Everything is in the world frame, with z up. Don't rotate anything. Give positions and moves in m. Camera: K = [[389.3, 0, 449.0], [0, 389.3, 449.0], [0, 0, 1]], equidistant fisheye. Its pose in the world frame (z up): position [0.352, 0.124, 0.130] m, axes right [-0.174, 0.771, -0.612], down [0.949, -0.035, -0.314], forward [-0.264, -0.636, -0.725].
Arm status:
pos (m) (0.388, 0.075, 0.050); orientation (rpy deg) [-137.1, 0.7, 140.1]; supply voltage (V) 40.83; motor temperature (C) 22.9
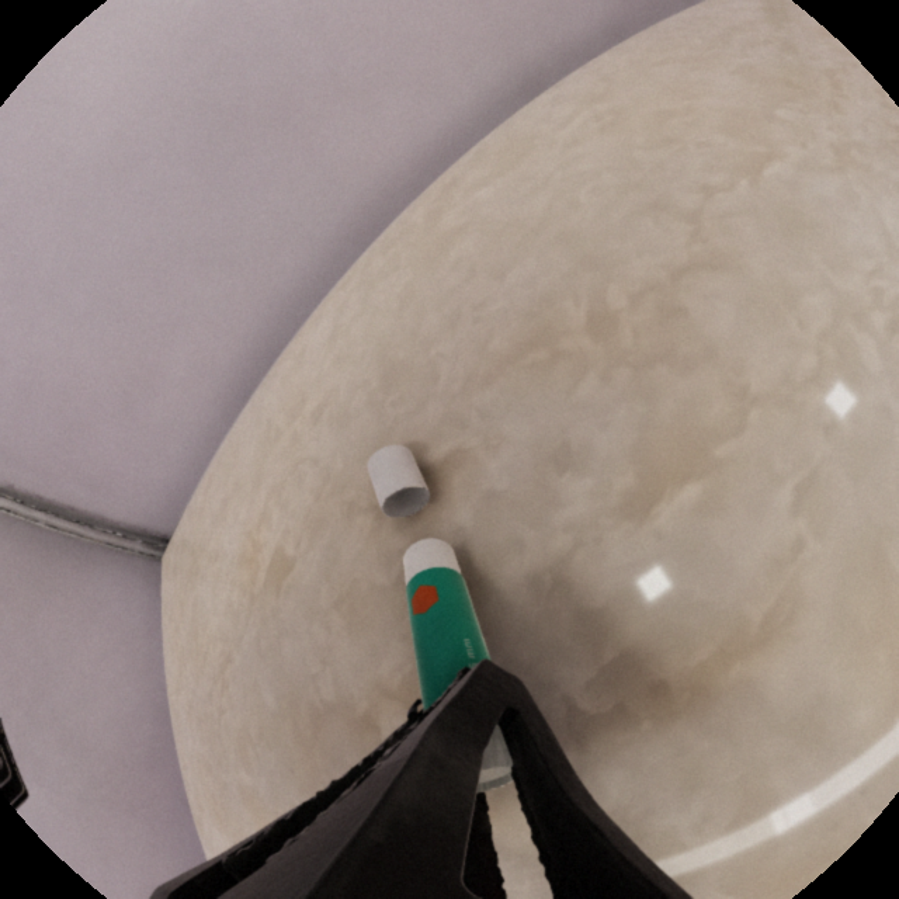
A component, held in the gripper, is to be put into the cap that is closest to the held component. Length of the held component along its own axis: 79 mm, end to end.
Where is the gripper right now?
(0.388, 0.075, 0.050)

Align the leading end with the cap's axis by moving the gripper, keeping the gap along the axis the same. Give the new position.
(0.387, 0.076, 0.052)

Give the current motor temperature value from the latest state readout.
22.9 C
